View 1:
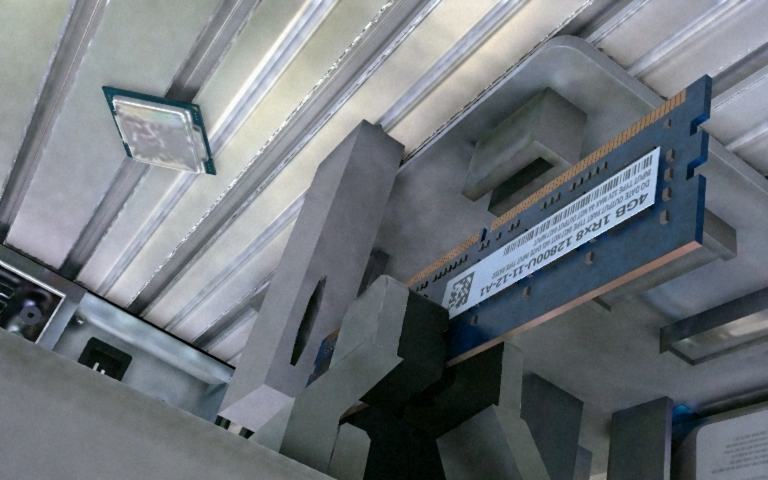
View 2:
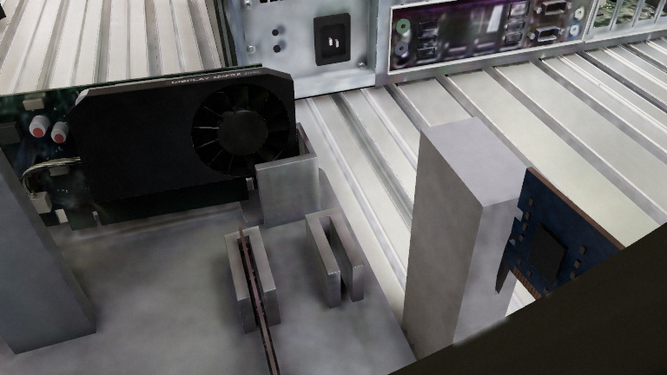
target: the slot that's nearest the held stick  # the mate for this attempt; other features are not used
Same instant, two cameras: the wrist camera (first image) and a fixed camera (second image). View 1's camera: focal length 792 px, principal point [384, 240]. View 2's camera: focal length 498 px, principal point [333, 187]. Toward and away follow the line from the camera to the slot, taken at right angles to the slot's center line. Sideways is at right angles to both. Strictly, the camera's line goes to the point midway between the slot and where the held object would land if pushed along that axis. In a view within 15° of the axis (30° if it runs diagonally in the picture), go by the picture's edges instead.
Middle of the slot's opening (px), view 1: [309, 318]
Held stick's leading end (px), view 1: [307, 389]
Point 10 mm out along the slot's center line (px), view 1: [325, 306]
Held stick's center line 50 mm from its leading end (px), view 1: [398, 335]
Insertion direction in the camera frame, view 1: [-0.52, 0.40, 0.76]
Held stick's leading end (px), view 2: [516, 218]
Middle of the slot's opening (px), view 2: [506, 260]
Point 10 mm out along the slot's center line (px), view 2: [528, 288]
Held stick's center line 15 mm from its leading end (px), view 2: [560, 262]
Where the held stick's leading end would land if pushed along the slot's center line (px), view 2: [506, 207]
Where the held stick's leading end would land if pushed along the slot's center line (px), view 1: [300, 393]

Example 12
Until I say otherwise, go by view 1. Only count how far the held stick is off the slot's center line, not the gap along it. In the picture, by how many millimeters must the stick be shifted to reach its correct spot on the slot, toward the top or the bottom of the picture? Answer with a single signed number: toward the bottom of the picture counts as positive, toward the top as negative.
-16.0 mm

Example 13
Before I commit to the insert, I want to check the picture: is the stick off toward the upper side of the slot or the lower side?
It's off toward the lower side in the picture.

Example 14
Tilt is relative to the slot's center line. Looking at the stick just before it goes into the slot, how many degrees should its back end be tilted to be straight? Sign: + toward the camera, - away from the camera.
-3°

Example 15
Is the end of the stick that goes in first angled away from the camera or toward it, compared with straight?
away

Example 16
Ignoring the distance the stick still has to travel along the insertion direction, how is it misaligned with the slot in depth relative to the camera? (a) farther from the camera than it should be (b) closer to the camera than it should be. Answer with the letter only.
b

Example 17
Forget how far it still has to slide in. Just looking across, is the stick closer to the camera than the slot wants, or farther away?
closer
